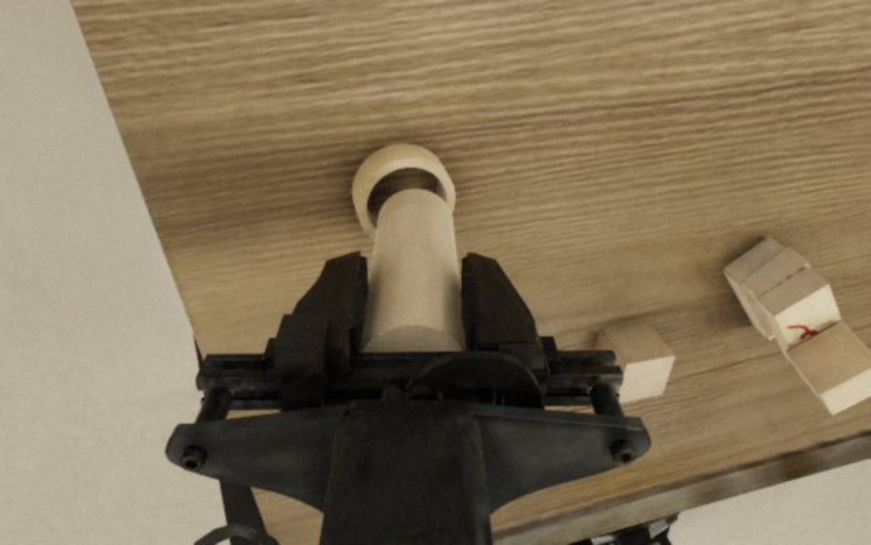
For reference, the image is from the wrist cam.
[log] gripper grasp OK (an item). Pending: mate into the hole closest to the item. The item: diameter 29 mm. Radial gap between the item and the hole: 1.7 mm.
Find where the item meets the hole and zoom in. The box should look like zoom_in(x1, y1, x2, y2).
zoom_in(280, 130, 550, 400)
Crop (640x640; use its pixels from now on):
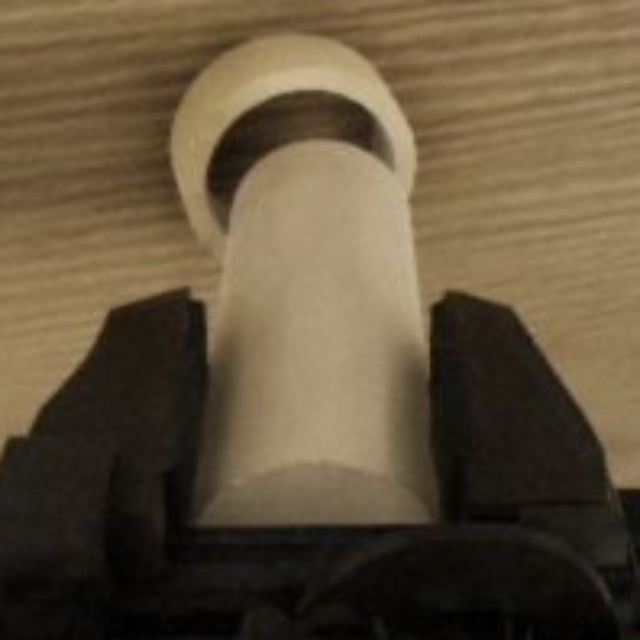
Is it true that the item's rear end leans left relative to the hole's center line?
Yes
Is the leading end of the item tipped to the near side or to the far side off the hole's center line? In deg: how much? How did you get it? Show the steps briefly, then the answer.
Leading end at (320,222)
50 mm back along its center line: (318,380)
If it were straight, that would be at (402,406)
The difference has a component of 49.7 px to the near side
At about 5.71 px/mm, that's 49.7 / 5.71 = 8.7 mm
Its rear end leans asin(8.7 / 50) = 10° that way, so its leading end points to the far side
=> Far side, 10 degrees
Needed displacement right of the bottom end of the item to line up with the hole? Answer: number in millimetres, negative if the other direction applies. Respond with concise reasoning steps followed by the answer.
Leading end at (320,222), hole at (301,178)
Gap along the axis ≈ 15.2 mm
Pushed straight in, it lands at (300,177)
Its miss has a component of 0.5 px left
Scale that way ≈ 5.85 px/mm
Offset = 0.5 / 5.85 = 0.1 mm
=> 0.1
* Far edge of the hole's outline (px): (334,251)
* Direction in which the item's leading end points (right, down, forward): [-0.02, -0.49, 0.87]
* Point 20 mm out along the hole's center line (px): (328,237)
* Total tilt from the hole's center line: 14 degrees
